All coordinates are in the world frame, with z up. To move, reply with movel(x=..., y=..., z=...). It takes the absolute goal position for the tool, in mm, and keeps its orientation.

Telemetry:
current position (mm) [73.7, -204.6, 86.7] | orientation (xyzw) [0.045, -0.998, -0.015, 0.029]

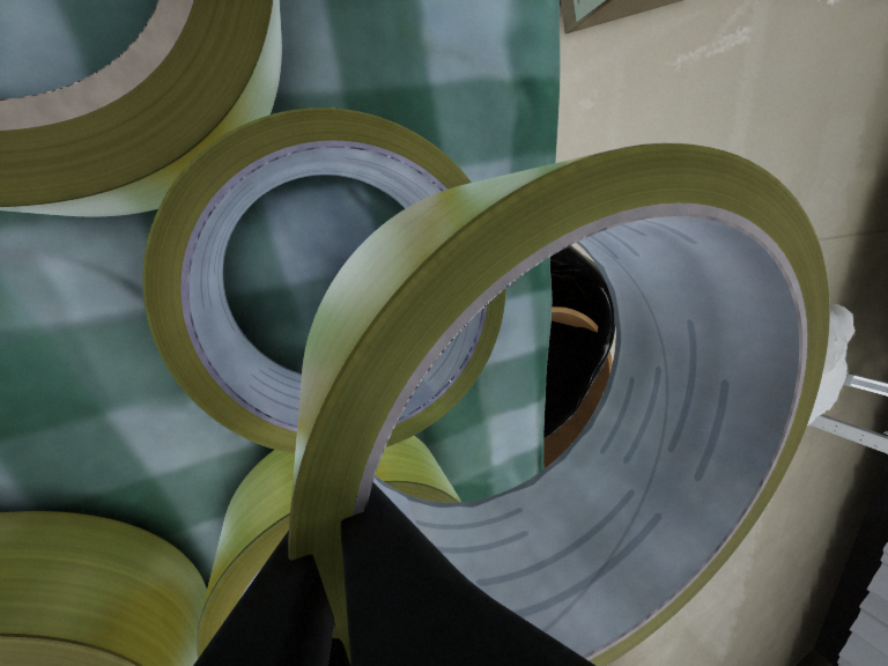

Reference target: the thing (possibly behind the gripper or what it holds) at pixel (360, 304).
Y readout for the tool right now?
-204.6
